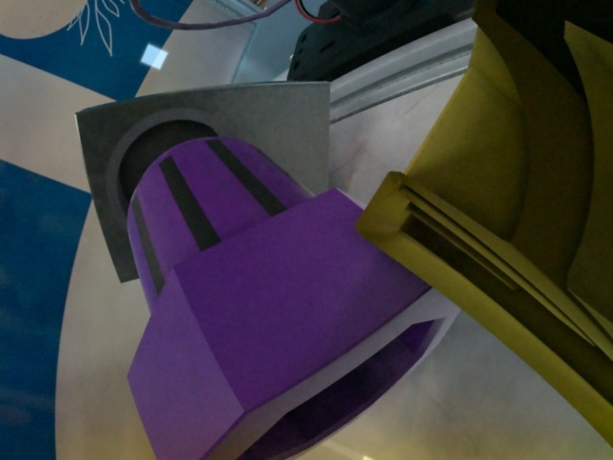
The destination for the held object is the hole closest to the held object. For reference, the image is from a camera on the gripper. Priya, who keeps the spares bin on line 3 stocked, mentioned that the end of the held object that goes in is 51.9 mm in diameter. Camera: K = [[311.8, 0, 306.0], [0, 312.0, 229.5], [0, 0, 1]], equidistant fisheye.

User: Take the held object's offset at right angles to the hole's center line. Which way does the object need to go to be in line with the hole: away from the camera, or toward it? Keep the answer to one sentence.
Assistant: It needs to go away from the camera.
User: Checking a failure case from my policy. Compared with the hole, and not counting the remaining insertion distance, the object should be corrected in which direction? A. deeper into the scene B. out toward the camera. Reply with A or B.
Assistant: A
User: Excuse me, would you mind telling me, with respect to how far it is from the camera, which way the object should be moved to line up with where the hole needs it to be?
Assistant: Farther from the camera
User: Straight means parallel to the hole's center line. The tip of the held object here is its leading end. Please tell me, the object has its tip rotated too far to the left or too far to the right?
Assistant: Too far to the left.
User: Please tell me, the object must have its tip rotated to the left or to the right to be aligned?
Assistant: To the right.
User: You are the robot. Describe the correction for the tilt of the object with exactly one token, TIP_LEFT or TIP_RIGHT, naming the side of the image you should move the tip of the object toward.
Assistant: TIP_RIGHT
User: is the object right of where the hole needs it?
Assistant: yes
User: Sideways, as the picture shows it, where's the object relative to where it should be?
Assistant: Too far right
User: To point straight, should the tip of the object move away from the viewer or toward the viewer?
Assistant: away
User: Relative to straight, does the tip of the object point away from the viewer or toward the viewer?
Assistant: toward
